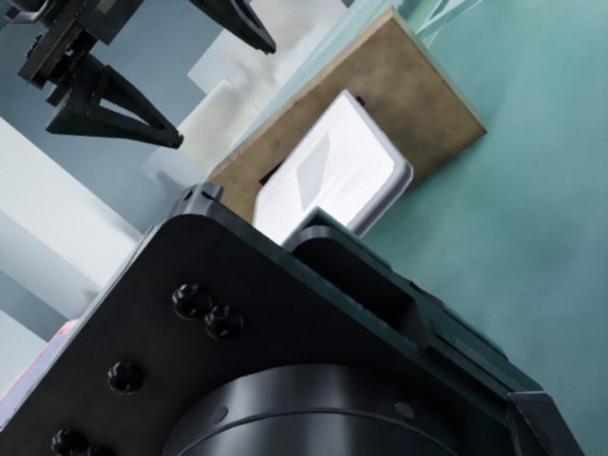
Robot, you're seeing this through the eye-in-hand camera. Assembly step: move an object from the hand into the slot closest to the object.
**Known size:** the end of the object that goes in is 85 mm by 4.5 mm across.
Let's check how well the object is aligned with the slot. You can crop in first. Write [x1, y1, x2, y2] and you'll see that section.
[180, 20, 450, 290]
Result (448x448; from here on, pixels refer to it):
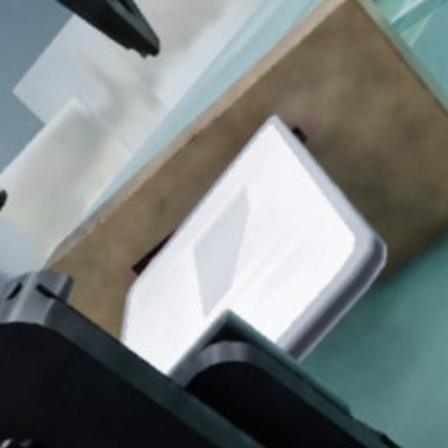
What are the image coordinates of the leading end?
(202, 207)
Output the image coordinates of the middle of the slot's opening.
(214, 207)
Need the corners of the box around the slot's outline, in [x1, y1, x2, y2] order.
[130, 125, 308, 279]
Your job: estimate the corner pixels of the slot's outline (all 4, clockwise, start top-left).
(130, 268), (296, 125), (308, 138), (141, 279)
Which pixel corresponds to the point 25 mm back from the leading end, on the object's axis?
(205, 224)
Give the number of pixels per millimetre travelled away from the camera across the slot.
2.5
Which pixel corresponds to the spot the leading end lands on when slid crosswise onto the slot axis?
(211, 216)
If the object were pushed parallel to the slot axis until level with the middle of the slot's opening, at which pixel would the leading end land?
(206, 198)
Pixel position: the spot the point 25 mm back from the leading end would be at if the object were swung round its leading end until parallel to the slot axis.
(193, 236)
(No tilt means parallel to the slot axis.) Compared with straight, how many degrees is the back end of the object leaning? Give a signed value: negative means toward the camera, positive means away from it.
-12°
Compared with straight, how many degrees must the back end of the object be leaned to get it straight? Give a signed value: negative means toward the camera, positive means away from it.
+12°
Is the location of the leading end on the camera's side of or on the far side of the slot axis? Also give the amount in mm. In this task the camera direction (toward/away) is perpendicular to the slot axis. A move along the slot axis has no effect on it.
2 mm to the camera's side
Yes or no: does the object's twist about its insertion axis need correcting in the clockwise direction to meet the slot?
Yes
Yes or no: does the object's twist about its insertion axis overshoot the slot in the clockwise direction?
No
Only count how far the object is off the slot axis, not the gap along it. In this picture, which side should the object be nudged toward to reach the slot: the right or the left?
It should be nudged toward the right.
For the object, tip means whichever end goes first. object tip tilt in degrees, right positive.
-6
